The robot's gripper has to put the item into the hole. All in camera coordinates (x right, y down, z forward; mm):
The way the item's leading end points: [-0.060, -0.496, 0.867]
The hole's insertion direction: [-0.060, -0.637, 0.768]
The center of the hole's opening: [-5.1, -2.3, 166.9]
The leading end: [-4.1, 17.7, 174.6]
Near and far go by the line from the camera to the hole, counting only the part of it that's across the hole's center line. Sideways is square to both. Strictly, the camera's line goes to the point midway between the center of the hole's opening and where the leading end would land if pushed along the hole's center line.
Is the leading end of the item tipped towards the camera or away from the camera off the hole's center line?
away

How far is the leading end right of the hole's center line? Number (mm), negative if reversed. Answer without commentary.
0.1

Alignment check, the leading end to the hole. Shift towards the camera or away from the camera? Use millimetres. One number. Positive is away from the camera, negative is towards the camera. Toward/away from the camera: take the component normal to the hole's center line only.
-20.3
